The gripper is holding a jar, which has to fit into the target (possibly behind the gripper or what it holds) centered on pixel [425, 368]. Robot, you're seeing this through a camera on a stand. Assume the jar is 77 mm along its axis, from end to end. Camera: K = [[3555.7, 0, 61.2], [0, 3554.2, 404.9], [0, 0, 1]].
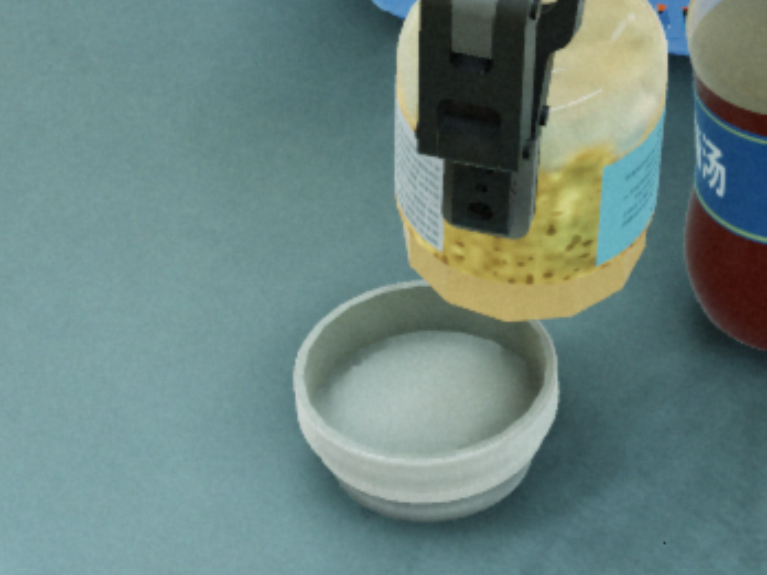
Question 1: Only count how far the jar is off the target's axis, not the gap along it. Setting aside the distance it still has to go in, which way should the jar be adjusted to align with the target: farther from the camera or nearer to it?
Nearer
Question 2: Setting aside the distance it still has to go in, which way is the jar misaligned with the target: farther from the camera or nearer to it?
Farther
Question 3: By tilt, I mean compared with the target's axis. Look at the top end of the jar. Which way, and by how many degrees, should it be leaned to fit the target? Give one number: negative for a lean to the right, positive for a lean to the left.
+4°
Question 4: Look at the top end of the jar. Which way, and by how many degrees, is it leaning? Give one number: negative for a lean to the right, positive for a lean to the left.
-4°
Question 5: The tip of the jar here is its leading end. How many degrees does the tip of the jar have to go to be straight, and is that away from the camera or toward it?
4°, toward the camera
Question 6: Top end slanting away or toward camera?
toward
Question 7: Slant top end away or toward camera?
away
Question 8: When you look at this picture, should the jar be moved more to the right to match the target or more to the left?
left
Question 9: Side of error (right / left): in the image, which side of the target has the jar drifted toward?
Right
